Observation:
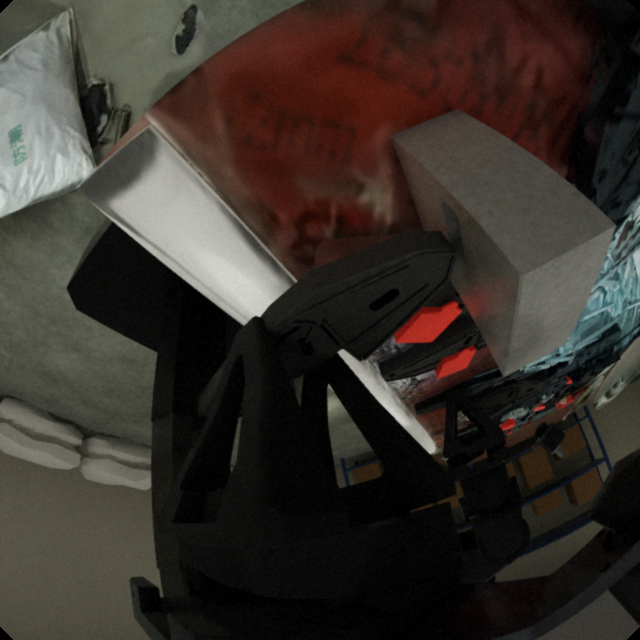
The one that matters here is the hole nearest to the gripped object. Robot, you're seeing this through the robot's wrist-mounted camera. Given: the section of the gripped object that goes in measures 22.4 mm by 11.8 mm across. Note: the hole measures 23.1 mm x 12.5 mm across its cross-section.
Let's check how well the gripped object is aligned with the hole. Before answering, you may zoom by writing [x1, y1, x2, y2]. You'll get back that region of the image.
[180, 130, 530, 480]
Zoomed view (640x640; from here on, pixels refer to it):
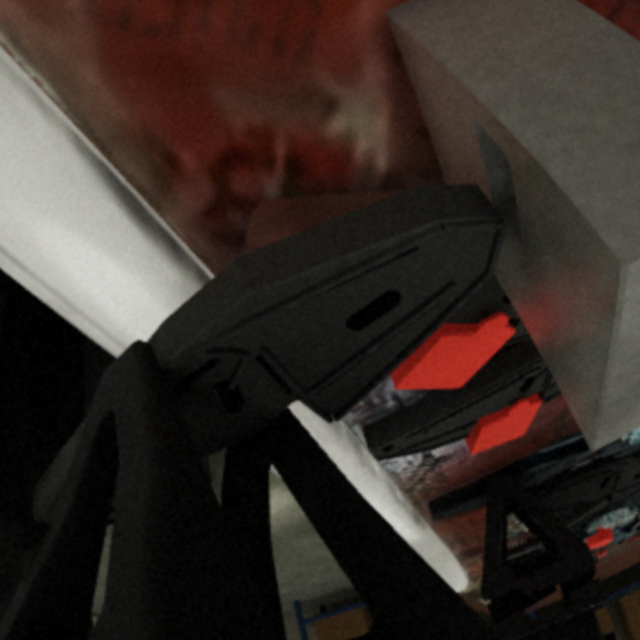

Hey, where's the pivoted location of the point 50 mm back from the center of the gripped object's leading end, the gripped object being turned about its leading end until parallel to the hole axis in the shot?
x=248, y=321

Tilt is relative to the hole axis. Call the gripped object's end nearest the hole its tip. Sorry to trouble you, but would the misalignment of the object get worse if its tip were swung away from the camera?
No

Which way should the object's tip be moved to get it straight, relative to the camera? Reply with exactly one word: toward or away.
away

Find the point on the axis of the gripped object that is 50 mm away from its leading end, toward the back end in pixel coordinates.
x=285, y=354

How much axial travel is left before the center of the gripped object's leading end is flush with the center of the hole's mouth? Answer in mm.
3 mm

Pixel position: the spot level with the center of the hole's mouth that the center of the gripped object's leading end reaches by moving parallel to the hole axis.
x=506, y=198

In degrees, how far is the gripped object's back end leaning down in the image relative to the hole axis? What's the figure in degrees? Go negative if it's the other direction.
10.7

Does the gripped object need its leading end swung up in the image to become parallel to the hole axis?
no

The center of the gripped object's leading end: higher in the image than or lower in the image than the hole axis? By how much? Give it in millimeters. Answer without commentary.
lower, 3 mm

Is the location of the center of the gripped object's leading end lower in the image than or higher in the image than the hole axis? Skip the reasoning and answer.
lower

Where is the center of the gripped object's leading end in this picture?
x=493, y=204

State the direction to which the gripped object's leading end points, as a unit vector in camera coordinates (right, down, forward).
[0.72, -0.54, -0.44]

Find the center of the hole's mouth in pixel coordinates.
x=499, y=184

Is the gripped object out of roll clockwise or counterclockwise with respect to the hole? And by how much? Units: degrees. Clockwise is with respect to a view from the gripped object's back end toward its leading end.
counterclockwise, 2.2°
